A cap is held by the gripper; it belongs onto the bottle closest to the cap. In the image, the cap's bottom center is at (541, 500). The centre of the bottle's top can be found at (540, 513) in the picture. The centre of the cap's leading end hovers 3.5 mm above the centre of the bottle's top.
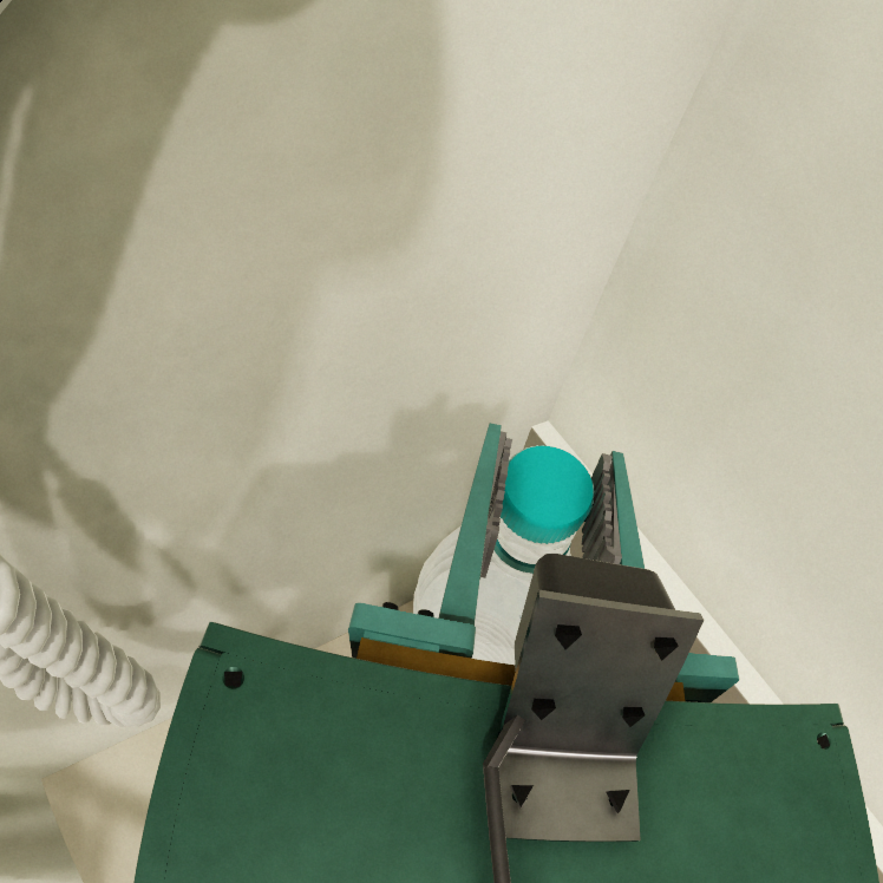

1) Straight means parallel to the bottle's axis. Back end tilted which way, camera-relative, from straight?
Toward the camera.
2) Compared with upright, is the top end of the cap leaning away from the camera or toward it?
toward
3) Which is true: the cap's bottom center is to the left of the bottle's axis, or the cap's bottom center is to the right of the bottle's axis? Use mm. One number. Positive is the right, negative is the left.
-2
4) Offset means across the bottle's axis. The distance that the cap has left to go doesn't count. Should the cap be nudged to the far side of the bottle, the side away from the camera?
No
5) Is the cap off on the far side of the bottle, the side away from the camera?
Yes
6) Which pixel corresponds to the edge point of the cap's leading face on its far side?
(558, 466)
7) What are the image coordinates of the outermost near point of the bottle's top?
(525, 545)
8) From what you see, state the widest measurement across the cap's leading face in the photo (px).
93 px
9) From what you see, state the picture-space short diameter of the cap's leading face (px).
80 px
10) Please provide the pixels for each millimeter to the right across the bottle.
2.9
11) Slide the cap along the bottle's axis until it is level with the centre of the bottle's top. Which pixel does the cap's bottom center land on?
(538, 506)
